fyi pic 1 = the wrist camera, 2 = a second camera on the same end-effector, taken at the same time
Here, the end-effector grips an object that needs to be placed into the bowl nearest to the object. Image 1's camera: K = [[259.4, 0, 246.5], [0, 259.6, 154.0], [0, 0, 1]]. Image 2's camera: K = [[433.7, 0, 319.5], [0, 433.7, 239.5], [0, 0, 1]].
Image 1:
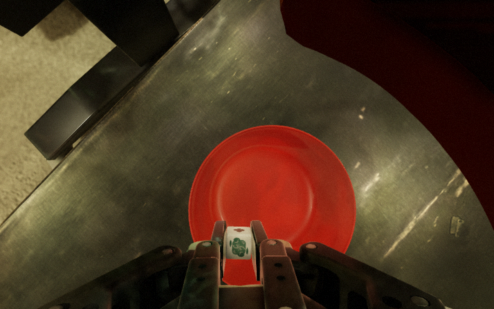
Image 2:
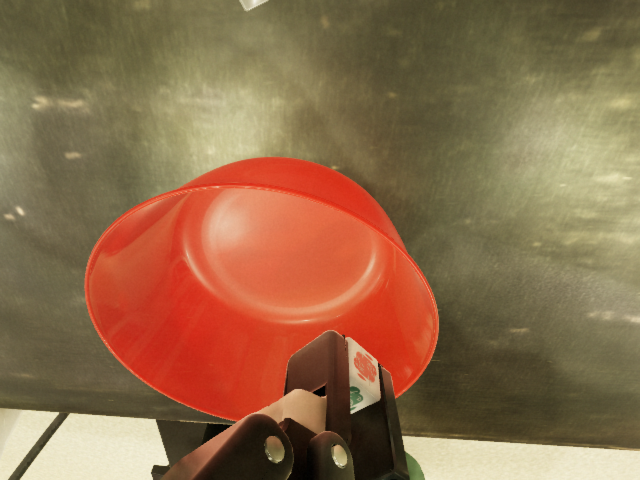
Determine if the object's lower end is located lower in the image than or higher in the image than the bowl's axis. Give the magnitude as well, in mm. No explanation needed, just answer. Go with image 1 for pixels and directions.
Lower, 17.8 mm

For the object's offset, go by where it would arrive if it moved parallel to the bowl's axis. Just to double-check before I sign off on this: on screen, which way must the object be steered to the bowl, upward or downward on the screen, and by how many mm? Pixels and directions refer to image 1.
Upward, 17.8 mm

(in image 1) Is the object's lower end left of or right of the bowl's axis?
Left

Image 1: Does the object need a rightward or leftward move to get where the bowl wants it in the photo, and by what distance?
Rightward, 24.2 mm

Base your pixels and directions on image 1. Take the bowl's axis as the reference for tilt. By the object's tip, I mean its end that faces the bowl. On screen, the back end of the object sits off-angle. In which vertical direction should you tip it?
Up
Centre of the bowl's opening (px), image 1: (273, 210)
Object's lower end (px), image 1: (238, 237)
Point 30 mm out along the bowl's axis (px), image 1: (280, 219)
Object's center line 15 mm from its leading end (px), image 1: (238, 246)
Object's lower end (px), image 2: (345, 357)
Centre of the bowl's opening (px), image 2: (259, 334)
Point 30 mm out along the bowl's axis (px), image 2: (239, 416)
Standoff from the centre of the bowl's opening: 3.4 mm
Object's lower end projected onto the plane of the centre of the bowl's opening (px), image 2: (346, 349)
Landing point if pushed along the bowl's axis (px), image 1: (238, 236)

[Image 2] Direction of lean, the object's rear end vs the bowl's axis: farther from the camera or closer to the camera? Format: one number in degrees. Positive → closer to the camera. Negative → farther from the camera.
3
